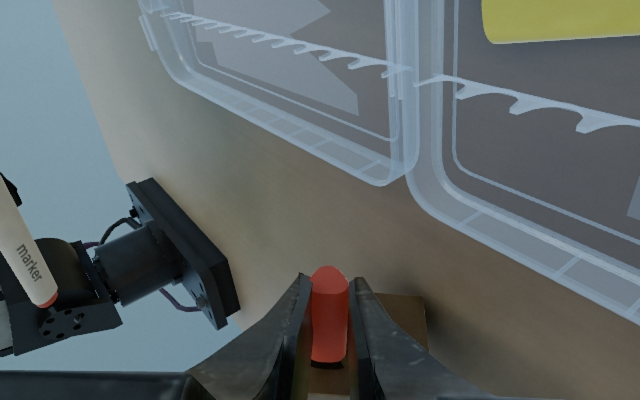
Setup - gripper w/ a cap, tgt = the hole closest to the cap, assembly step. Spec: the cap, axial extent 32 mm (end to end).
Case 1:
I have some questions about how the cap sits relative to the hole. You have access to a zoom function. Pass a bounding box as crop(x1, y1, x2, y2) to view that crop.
crop(220, 200, 420, 400)
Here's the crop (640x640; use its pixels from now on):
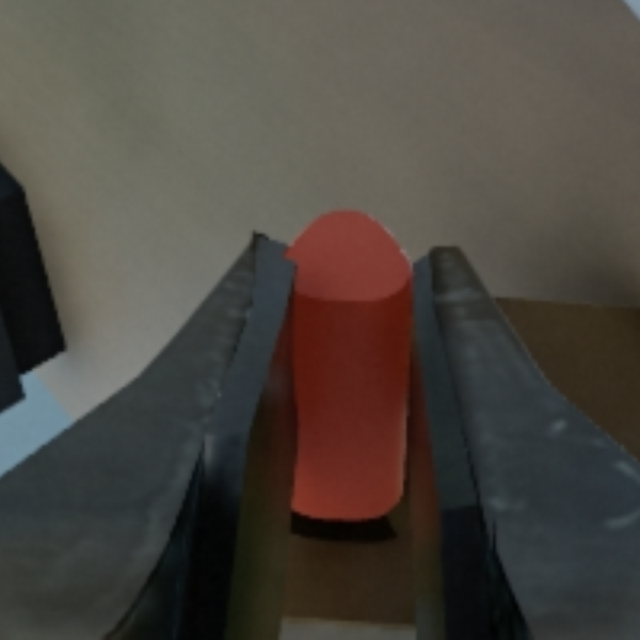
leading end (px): (340, 472)
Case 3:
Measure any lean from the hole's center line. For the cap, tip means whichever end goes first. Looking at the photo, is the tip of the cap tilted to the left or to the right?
To the right.
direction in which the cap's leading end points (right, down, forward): [0.00, 0.79, 0.61]
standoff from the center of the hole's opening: 6 mm
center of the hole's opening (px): (342, 469)
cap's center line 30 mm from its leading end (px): (345, 274)
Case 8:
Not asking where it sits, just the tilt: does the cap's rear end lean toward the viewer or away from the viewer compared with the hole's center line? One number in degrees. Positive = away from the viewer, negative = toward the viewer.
10
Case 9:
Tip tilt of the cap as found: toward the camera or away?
As found, the tip is tilted 10° toward the camera.
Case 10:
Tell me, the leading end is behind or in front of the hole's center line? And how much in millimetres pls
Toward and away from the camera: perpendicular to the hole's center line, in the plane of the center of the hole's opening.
in front, 3 mm
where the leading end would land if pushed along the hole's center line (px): (335, 497)
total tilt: 12°
